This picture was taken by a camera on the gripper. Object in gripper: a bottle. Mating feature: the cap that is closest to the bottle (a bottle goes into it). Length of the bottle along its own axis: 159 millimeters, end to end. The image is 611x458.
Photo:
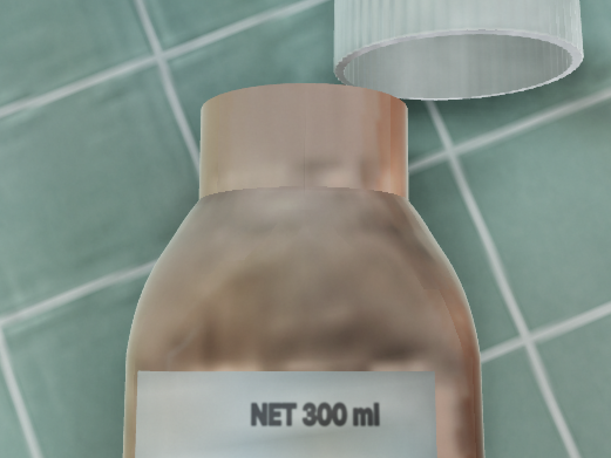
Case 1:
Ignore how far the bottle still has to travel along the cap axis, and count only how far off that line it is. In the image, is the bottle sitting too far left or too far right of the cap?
Left
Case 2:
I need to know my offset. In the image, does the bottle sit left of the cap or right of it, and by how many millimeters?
Left of it, 25.5 mm
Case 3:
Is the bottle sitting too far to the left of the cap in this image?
Yes
